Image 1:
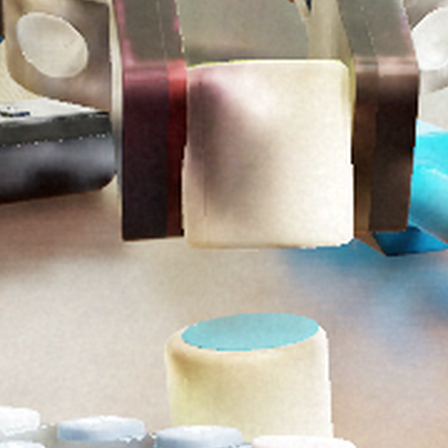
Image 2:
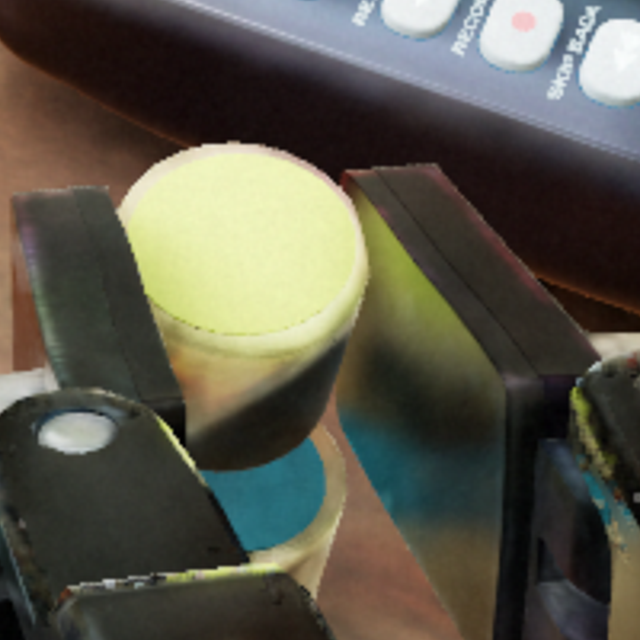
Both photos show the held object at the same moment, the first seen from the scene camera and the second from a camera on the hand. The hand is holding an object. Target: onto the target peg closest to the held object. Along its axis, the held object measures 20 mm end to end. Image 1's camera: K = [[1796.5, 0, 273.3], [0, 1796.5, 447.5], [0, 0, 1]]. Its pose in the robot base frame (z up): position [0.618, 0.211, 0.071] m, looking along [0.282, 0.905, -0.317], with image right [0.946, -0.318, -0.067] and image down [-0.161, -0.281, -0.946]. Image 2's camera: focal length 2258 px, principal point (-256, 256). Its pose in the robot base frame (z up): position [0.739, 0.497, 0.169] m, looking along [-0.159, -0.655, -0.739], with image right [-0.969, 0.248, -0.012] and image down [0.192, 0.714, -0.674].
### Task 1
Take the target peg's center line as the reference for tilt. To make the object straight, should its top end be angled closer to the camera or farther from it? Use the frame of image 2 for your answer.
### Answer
It should be angled farther from the camera.
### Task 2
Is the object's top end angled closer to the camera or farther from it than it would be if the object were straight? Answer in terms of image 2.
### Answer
It's angled closer to the camera.
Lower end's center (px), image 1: (269, 245)
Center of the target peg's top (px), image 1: (244, 332)
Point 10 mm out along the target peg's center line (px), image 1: (237, 244)
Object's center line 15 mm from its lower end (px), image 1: (264, 106)
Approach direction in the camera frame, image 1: [0.07, 0.95, 0.32]
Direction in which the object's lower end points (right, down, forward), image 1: [0.03, 0.99, 0.15]
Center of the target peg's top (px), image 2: (237, 461)
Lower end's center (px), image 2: (211, 373)
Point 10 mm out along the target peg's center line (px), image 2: (256, 384)
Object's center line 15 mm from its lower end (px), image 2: (234, 272)
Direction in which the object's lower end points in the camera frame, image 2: [0.06, 0.54, 0.84]
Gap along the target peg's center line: 10 mm
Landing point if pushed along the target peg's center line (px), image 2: (194, 448)
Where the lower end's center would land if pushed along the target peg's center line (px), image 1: (274, 332)
